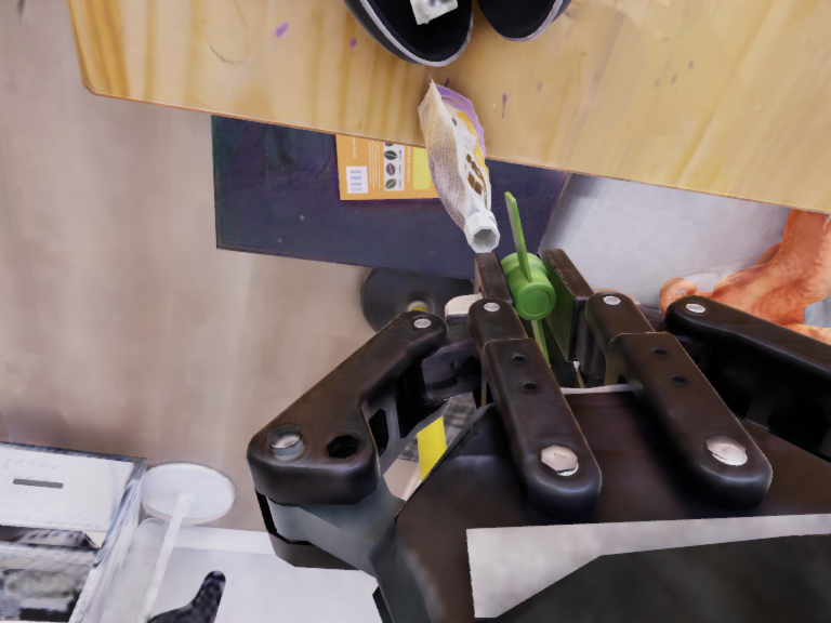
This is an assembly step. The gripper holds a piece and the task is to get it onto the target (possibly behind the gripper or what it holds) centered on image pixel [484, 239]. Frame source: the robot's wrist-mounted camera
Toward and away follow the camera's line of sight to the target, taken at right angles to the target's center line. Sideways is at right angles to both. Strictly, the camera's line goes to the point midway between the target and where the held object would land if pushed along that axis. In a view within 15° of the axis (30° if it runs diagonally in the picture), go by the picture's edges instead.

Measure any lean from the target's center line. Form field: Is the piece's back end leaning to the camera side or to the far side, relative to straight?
The back end leans 8° to the camera side.
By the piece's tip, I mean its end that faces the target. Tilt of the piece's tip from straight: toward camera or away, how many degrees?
Away, 8°
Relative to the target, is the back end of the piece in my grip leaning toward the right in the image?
Yes
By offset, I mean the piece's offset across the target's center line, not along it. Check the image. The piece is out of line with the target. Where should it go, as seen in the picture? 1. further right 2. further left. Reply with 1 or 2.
2
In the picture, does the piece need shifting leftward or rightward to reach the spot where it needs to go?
It needs shifting leftward.
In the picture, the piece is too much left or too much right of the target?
Too much right
